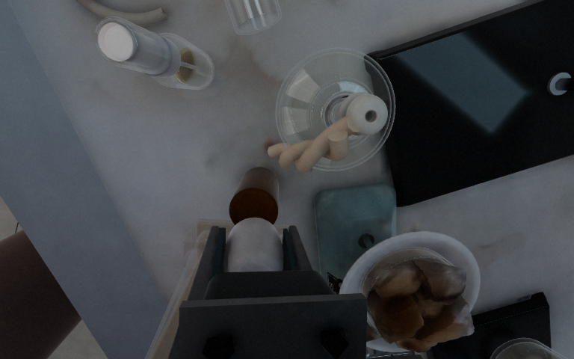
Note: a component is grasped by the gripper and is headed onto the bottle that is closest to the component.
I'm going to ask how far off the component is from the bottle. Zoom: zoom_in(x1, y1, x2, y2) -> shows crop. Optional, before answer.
zoom_in(190, 170, 360, 340)
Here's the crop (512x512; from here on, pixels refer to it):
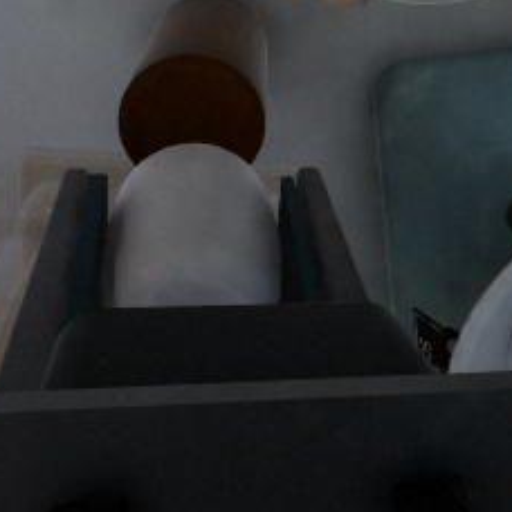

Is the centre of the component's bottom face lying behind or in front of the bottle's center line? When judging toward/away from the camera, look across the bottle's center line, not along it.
Behind

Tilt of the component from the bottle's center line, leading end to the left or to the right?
Left

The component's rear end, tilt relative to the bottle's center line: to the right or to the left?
Right

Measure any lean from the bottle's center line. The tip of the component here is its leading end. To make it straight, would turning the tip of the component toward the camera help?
Yes

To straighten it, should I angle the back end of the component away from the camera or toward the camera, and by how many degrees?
Away from the camera, 10 degrees

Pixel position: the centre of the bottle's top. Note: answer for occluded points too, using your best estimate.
(191, 129)

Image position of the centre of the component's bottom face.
(192, 218)

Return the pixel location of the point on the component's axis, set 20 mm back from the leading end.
(192, 262)

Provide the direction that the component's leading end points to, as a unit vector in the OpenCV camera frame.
[-0.12, -0.13, 0.98]

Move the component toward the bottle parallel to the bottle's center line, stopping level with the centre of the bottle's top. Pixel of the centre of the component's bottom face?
(201, 165)

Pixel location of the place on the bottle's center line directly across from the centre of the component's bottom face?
(182, 178)

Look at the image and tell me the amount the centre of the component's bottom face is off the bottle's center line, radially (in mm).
8.5
